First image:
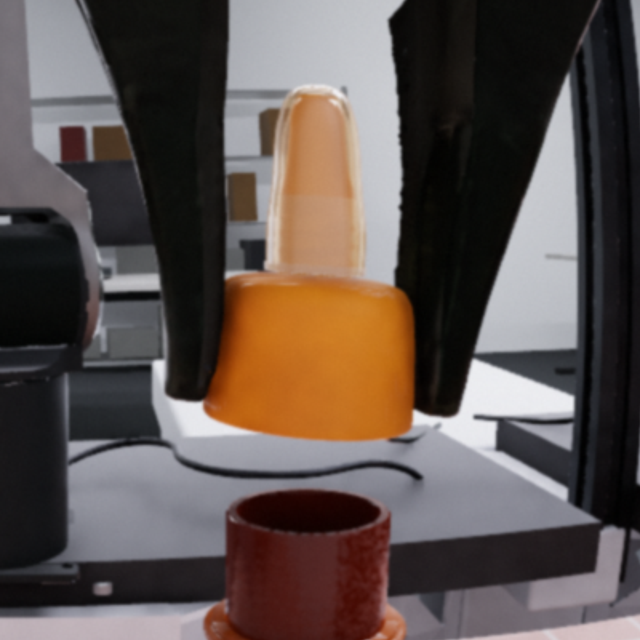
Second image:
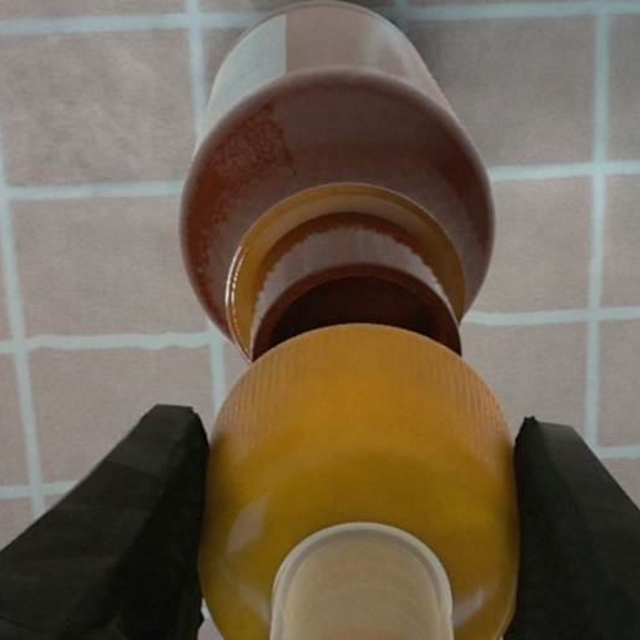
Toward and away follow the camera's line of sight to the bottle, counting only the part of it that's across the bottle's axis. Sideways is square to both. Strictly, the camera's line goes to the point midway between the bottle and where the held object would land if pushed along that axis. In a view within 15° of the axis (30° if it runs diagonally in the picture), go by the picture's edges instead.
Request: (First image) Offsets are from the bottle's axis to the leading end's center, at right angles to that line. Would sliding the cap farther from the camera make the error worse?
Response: Yes

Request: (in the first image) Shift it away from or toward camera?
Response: Toward

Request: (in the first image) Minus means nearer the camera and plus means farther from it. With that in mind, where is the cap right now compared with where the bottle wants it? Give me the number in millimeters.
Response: +5 mm

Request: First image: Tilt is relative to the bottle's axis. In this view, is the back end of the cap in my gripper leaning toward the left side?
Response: No

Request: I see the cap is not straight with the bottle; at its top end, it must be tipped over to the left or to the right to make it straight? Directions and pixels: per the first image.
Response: It must be tipped to the left.

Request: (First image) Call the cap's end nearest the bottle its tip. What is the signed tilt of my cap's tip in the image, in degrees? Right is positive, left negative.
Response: -4.5°

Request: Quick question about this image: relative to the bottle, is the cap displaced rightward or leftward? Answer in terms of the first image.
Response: It's displaced leftward.

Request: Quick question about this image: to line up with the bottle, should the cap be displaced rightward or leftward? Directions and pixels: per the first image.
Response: It should be displaced rightward.

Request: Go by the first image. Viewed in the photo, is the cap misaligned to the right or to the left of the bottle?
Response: Left
